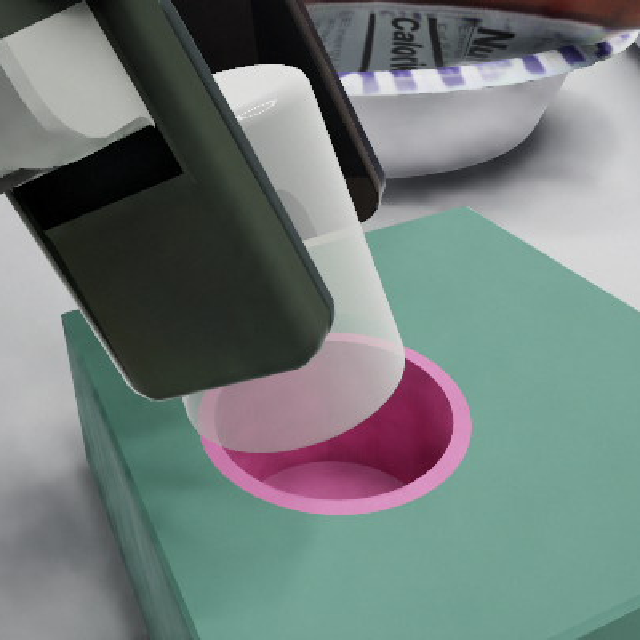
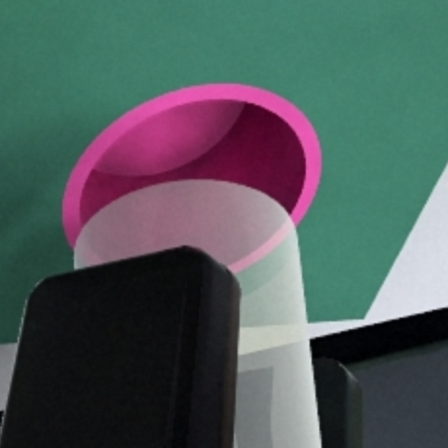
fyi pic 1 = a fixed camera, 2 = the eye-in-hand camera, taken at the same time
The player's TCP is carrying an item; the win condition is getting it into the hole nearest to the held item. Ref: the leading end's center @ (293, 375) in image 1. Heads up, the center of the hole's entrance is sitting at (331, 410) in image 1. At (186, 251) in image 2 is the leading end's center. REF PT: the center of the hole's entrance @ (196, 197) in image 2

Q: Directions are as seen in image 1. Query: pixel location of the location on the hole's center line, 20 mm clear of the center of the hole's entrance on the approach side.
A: (328, 267)

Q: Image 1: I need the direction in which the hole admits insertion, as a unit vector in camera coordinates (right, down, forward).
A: [0.07, 0.91, 0.40]

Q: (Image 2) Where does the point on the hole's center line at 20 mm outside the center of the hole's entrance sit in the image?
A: (249, 318)

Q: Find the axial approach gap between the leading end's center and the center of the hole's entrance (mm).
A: 5.3 mm

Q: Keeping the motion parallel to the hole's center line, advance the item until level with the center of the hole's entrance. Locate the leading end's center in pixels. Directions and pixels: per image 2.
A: (174, 222)

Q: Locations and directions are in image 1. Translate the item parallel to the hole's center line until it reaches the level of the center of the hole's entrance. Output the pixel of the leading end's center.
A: (295, 410)

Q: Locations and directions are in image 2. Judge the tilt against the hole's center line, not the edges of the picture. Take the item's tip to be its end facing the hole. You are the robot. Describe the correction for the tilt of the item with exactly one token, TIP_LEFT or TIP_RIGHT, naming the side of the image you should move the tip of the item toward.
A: TIP_LEFT

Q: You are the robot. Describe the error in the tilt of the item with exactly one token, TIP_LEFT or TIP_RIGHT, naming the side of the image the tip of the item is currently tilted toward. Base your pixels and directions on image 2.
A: TIP_RIGHT

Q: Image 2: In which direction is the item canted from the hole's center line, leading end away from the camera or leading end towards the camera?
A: Towards

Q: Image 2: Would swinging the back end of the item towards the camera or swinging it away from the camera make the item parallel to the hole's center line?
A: Towards

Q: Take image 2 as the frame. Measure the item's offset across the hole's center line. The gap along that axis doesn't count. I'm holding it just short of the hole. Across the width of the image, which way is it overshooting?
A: To the left.

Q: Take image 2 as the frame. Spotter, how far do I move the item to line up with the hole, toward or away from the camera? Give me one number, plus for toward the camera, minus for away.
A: +2.5 mm
